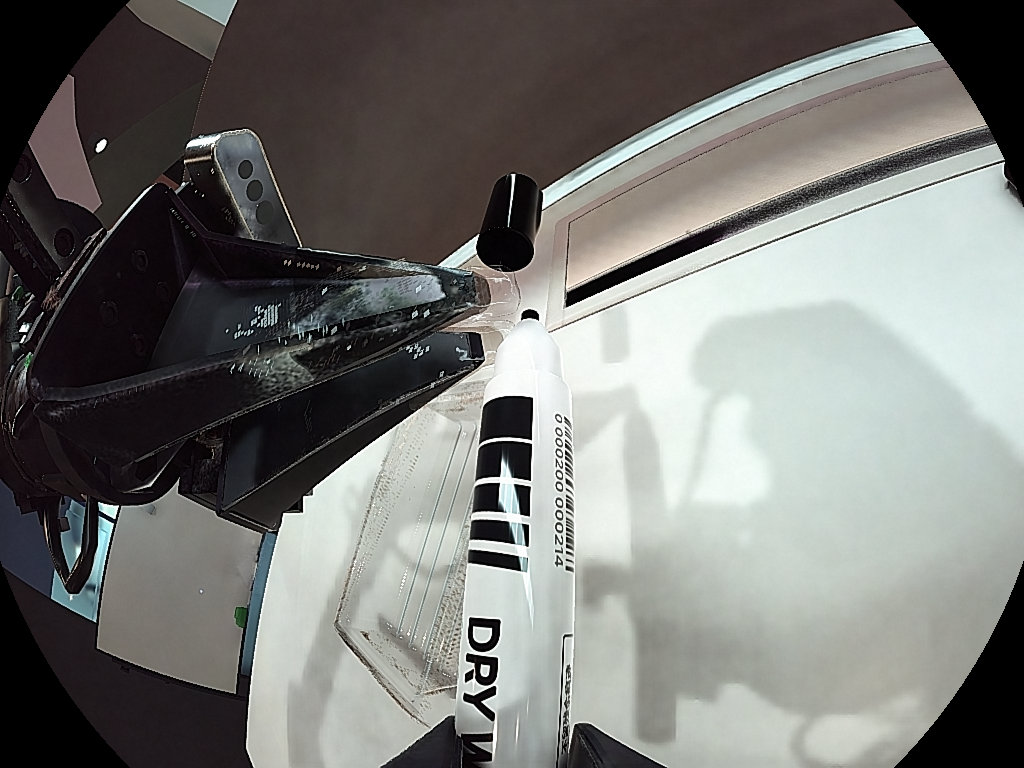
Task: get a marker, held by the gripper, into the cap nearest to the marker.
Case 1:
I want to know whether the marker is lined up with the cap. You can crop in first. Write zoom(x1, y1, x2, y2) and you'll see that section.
zoom(410, 120, 690, 400)
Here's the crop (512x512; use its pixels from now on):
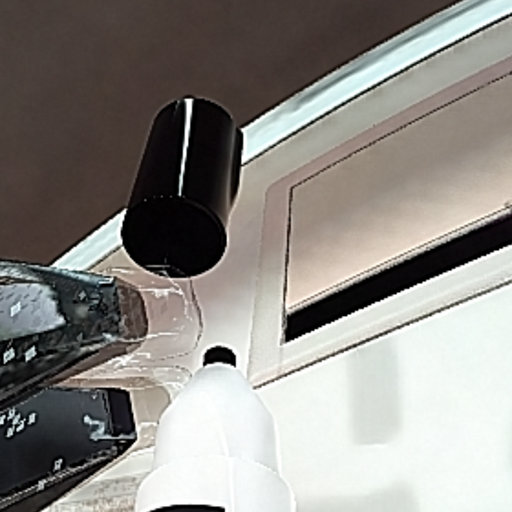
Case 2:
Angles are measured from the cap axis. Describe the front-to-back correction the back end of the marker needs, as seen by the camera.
Leaning away from the camera
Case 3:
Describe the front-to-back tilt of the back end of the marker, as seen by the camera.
Leaning toward the camera
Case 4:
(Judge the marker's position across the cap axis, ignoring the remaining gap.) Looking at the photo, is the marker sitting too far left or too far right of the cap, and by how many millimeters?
Too far right, 8.1 mm
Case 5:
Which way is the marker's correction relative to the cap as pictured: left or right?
Left
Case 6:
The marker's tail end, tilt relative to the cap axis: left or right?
Right
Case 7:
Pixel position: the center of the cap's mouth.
(173, 239)
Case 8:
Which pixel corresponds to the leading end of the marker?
(219, 347)
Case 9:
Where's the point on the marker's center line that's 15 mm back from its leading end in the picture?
(217, 441)
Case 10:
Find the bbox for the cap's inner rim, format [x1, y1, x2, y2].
[125, 200, 221, 275]
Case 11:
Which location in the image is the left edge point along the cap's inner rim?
(125, 233)
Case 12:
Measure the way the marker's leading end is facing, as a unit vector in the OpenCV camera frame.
[0.05, -0.80, 0.60]
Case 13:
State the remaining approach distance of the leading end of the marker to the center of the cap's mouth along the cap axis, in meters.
0.0200 m
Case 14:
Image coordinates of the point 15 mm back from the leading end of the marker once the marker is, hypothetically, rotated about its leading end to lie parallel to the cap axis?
(209, 448)
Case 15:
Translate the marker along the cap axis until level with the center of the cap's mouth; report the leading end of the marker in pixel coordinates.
(230, 244)
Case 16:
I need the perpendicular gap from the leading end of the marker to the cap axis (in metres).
0.0081
